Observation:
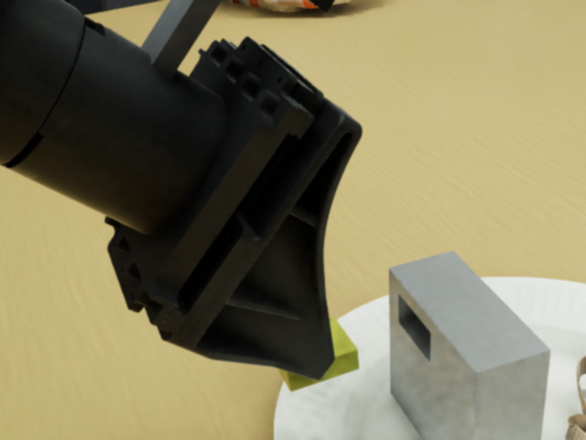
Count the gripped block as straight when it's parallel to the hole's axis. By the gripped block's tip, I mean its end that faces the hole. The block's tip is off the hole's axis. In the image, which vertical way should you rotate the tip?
Down
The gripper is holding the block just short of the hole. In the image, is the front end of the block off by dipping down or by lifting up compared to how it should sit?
up
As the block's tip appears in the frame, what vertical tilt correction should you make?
Tip tilted down
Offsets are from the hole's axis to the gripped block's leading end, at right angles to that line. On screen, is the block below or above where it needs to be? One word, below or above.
above
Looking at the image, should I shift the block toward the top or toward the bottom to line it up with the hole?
Shift it toward the bottom of the image.
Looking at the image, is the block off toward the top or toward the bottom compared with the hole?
It's off toward the top of the image.
